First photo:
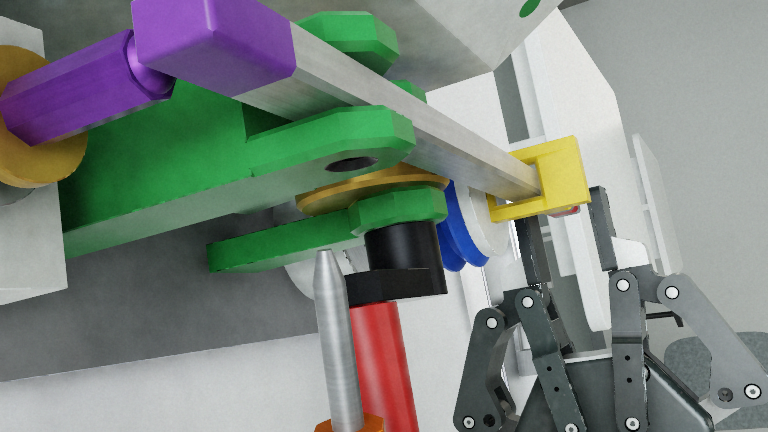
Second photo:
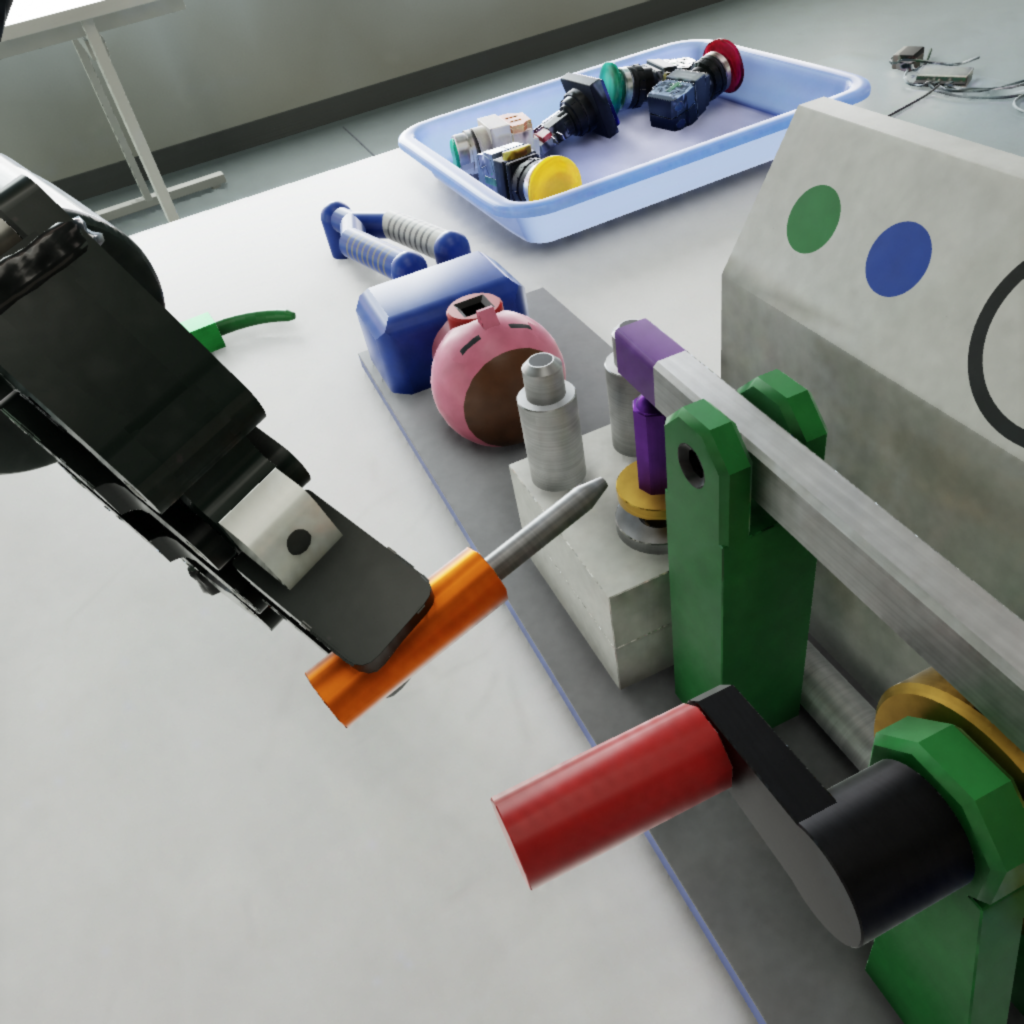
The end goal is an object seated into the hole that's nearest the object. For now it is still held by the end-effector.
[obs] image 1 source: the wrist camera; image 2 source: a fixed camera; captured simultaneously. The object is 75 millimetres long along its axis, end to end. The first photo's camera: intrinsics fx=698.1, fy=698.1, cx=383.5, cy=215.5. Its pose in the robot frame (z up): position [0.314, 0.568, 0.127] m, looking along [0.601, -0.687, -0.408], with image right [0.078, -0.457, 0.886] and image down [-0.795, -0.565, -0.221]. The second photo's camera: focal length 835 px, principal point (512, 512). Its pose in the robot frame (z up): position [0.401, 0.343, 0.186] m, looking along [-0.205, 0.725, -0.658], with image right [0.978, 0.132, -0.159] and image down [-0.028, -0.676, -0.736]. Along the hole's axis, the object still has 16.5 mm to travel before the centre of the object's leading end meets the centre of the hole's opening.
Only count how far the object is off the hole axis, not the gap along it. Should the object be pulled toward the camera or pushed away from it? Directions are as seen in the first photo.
pushed
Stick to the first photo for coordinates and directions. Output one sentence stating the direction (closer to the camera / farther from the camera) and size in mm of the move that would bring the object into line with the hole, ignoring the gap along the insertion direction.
Move it 7 mm farther from the camera.
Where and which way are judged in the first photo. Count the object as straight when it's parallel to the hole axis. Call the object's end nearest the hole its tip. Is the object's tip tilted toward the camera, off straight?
Yes.
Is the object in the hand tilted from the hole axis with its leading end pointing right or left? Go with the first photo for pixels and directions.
Right
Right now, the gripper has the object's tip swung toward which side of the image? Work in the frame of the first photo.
Right
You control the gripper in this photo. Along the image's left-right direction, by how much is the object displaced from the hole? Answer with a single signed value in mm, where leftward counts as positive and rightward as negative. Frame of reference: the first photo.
+7 mm
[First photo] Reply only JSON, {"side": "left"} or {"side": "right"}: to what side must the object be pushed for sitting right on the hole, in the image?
{"side": "right"}
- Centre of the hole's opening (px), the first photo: (351, 164)
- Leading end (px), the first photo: (324, 249)
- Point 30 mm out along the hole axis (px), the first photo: (377, 319)
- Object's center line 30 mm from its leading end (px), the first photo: (346, 410)
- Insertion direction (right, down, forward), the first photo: [-0.17, -0.97, 0.16]
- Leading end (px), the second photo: (603, 482)
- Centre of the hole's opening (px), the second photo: (691, 465)
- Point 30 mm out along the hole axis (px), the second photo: (565, 518)
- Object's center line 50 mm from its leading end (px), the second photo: (424, 622)
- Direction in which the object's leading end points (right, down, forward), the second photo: [0.77, -0.59, 0.25]
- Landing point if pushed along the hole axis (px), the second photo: (668, 455)
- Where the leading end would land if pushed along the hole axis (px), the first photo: (310, 161)
